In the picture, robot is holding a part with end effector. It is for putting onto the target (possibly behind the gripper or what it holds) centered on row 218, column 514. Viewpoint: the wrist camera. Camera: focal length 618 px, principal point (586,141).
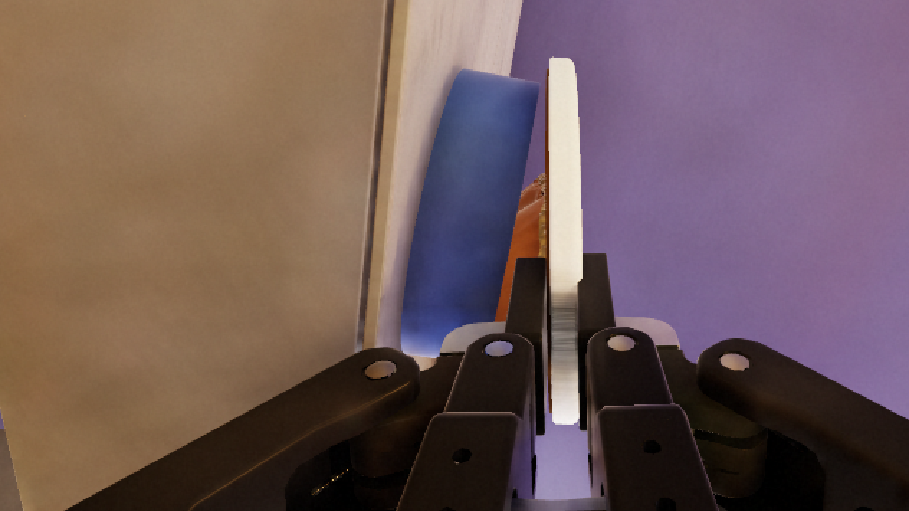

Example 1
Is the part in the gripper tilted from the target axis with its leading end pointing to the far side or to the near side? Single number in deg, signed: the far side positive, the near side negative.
5

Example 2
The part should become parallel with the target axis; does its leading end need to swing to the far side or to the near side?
near side

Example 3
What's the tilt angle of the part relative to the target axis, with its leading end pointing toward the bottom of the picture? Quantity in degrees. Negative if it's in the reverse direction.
11

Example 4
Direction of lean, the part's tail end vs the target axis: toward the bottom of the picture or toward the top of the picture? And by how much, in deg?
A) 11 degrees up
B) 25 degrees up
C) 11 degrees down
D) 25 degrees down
A

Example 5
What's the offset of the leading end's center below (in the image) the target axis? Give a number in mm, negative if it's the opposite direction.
3

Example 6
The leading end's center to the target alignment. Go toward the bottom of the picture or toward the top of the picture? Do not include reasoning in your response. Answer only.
up

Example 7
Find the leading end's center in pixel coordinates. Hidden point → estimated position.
(548,233)

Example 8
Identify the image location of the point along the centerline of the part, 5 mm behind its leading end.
(565,232)

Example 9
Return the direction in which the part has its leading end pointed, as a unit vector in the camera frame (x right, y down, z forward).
[-1.00, 0.01, -0.05]

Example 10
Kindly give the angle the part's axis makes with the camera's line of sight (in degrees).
89 degrees

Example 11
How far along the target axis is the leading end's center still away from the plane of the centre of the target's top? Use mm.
10 mm

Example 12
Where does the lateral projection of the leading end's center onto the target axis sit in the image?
(545,223)

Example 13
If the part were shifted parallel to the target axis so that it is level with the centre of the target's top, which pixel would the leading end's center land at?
(513,227)
